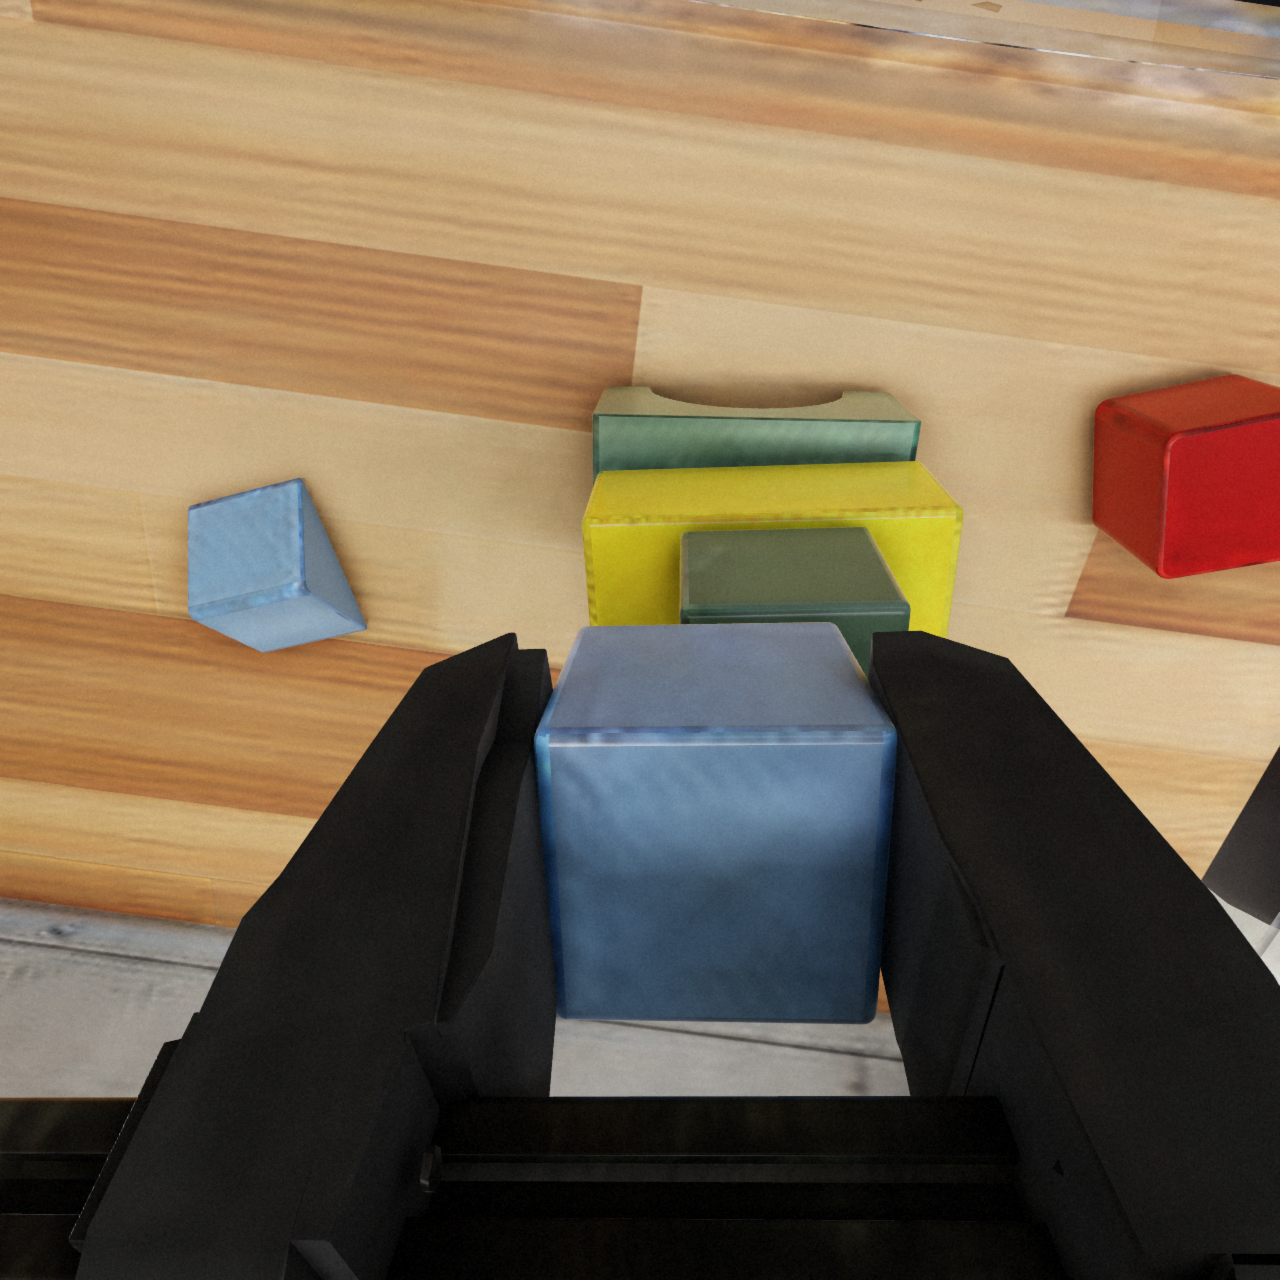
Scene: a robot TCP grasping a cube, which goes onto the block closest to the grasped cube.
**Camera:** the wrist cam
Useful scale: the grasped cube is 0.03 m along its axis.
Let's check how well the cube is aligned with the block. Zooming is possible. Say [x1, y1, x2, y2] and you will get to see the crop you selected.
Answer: [240, 370, 950, 1080]
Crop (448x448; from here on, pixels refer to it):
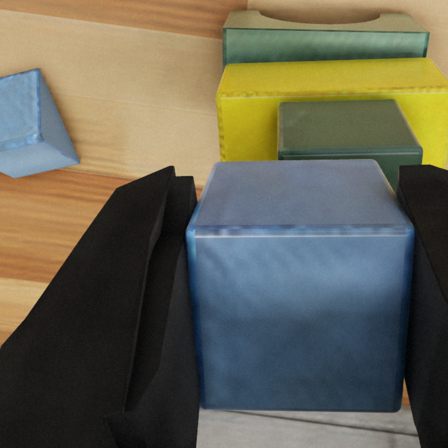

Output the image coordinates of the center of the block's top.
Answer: (348, 212)

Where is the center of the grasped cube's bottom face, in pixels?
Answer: (294, 232)

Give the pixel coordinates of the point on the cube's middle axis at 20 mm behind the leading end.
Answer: (297, 287)

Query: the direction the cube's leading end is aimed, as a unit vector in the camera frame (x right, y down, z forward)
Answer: [0.05, -0.31, 0.95]

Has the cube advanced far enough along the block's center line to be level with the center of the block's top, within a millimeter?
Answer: no

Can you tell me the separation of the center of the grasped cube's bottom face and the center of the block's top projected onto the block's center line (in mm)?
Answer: 14.1

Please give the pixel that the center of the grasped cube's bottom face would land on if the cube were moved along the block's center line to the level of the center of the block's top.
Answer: (293, 194)

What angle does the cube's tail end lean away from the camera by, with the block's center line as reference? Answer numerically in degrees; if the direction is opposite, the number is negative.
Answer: -9

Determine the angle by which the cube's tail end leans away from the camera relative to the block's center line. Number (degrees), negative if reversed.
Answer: -9

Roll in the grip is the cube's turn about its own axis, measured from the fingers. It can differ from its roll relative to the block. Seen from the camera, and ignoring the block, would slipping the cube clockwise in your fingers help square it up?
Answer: No

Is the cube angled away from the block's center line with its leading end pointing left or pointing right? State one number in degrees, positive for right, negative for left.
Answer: -1

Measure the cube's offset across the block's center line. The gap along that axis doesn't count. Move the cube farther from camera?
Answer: Yes
